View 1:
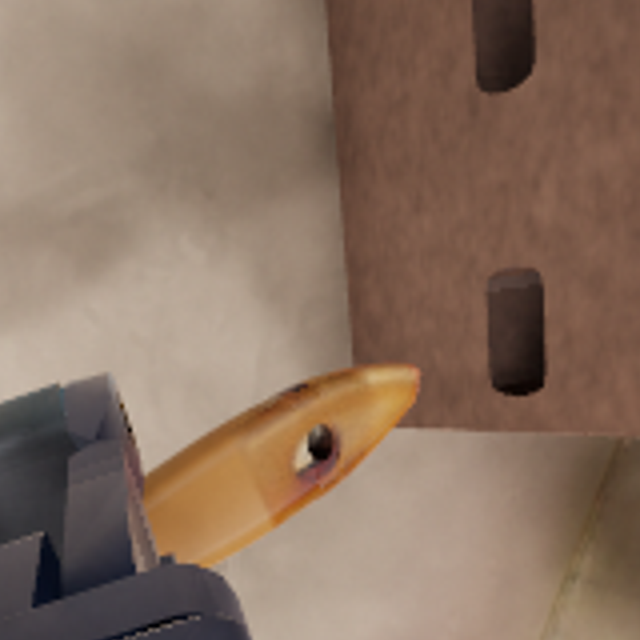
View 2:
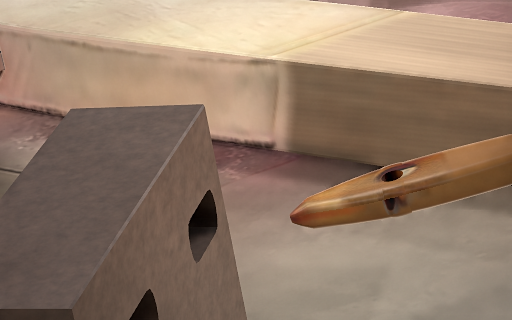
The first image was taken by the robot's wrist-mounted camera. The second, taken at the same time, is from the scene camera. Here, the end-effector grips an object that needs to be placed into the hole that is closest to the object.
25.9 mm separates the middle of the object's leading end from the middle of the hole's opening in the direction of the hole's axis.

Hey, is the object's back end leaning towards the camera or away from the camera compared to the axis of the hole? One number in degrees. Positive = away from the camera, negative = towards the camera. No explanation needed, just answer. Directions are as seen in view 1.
-7
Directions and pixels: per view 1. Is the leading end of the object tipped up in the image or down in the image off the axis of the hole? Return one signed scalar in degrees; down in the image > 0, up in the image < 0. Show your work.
Leading end at (415, 372)
50 mm back along its center line: (229, 488)
If it were straight, that would be at (189, 415)
The difference has a component of 77.5 px down in the image
At about 5.93 px/mm, that's 77.5 / 5.93 = 13.1 mm
Its back end leans asin(13.1 / 50) = 15° that way, so its leading end points up in the image
So: -15
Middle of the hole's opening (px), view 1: (515, 332)
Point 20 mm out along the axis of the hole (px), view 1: (438, 346)
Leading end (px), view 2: (290, 218)
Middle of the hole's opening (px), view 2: (203, 226)
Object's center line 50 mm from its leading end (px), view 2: (457, 173)
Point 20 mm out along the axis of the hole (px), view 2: (267, 225)
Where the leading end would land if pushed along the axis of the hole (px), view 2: (207, 219)
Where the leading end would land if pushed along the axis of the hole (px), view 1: (515, 353)
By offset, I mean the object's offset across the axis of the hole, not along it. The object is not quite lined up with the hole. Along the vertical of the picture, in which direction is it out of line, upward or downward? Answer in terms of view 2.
Upward
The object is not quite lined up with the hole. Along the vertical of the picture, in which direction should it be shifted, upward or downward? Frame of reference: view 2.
Downward
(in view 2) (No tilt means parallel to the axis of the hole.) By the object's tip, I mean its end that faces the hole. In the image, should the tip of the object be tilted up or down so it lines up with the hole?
up
